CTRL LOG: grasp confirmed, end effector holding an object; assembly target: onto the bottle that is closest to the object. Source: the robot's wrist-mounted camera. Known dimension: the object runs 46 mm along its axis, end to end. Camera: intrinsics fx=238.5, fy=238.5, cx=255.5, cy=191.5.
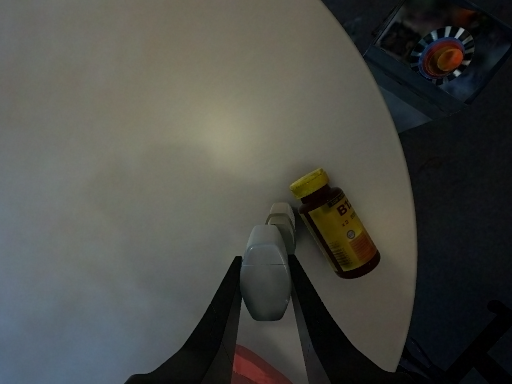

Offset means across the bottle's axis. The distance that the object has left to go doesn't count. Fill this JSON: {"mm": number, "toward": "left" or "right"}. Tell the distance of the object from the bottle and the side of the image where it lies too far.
{"mm": 8, "toward": "left"}
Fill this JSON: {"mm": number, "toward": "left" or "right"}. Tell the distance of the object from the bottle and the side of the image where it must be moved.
{"mm": 8, "toward": "right"}
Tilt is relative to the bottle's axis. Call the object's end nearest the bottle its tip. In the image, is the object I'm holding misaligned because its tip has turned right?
No
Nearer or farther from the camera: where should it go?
nearer
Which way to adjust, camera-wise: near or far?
Near.
